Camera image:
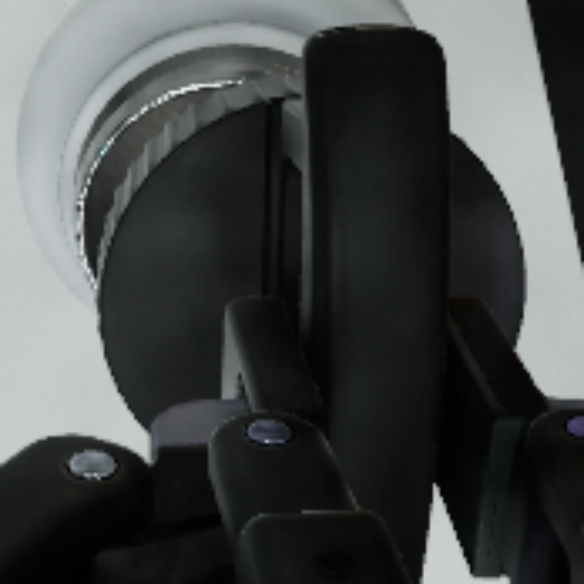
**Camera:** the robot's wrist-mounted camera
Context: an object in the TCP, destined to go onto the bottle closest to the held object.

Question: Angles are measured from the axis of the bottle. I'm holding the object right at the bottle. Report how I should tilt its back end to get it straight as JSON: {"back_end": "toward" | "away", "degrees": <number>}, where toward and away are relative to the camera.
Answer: {"back_end": "away", "degrees": 6.3}
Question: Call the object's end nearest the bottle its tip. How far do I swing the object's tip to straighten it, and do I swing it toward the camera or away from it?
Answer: 6.3°, toward the camera
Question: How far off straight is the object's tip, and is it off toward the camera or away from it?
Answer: 6.3°, away from the camera
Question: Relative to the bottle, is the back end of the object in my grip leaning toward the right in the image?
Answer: Yes
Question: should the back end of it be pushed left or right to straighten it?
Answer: left
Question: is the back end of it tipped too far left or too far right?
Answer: right
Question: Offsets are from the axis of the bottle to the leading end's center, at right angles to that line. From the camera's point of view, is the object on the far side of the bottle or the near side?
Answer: The far side
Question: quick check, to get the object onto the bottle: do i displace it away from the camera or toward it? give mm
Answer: toward the camera, 3.3 mm
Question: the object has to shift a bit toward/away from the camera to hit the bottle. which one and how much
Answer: toward, 3.3 mm
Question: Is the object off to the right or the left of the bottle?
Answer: It's off to the right.
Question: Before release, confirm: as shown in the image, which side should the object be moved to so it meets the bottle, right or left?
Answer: Left
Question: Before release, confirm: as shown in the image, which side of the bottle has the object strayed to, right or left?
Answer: Right
